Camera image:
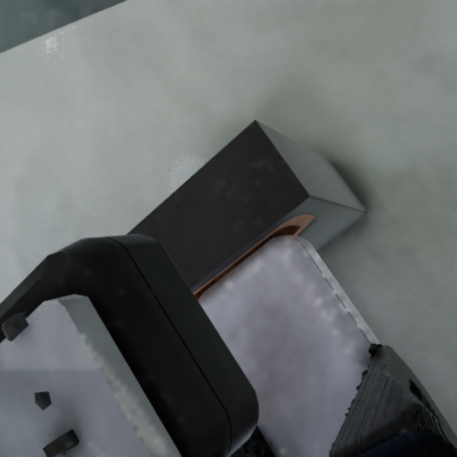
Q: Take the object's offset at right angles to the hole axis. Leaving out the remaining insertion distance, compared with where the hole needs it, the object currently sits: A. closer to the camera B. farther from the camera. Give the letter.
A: A
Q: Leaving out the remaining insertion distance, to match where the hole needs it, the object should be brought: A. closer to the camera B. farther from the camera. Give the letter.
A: B
